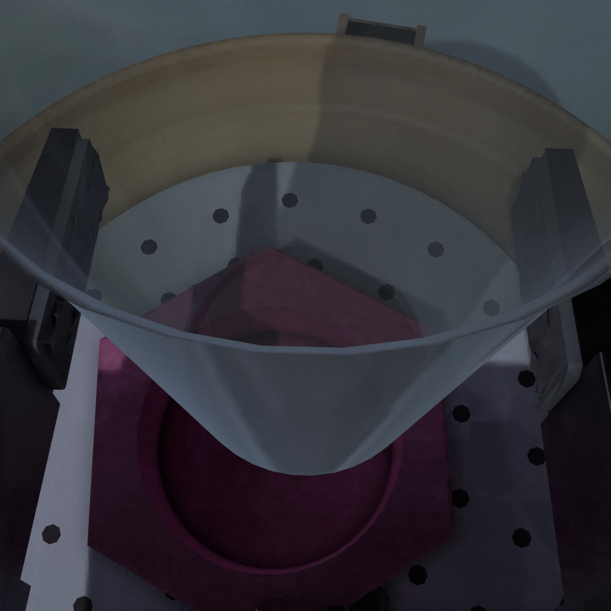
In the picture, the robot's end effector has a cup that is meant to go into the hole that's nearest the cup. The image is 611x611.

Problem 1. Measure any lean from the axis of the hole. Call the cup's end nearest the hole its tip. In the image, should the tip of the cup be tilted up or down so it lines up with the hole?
up
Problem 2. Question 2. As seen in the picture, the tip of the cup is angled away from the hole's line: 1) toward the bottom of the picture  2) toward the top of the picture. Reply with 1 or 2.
1
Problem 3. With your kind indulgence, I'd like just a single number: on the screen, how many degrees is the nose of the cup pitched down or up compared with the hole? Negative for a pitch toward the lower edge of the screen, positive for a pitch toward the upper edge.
-6°
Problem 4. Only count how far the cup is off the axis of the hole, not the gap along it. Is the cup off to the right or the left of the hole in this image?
The right
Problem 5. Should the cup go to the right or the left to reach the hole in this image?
The left
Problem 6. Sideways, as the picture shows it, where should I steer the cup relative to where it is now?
Further left
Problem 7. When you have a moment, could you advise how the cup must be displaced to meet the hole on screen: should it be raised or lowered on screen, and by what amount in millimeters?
Lowered, 16.3 mm
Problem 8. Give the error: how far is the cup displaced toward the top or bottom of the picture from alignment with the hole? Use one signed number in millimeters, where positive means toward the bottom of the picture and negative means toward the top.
-16.3 mm
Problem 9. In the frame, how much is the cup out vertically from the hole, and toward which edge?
16.3 mm, toward the top edge
